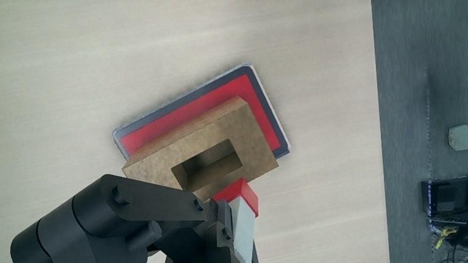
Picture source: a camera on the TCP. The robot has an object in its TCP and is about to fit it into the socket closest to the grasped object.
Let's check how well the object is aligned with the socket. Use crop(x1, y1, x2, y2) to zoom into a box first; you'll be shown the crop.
crop(120, 83, 300, 263)
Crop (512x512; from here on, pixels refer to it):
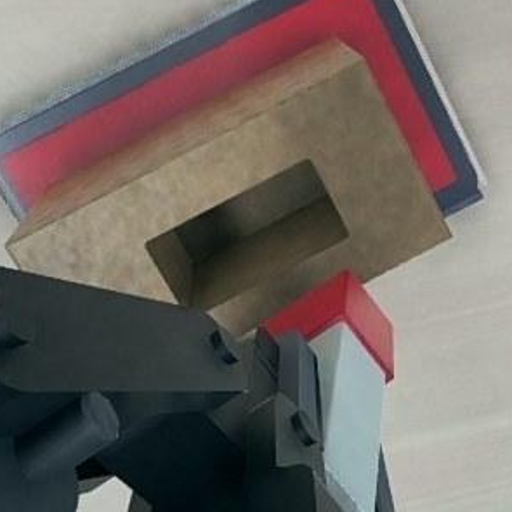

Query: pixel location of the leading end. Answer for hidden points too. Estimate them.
(301, 342)

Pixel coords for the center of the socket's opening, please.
(248, 239)

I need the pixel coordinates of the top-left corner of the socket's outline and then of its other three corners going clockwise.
(142, 243), (309, 156), (351, 236), (188, 321)

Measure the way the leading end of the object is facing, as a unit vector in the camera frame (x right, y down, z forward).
[0.07, -0.25, 0.97]

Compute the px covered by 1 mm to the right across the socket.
4.4

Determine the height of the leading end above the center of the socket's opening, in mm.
12.1

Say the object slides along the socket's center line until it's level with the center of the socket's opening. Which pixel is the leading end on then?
(296, 320)

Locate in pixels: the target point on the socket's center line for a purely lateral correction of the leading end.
(250, 257)

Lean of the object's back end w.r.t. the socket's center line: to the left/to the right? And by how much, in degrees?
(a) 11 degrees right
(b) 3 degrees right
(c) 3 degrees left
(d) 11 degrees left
d

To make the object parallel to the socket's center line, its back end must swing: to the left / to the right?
Right

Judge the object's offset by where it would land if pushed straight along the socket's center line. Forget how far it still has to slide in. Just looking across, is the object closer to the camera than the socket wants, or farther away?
farther away

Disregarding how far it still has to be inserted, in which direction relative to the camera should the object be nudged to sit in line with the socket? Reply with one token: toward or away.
toward

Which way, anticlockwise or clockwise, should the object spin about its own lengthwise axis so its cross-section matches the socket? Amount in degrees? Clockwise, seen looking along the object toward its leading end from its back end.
10 degrees clockwise

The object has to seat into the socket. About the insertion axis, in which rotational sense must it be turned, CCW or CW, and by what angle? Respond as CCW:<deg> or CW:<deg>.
CW:10

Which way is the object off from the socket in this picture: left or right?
right

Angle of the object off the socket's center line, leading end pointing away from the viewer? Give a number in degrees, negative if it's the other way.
-1
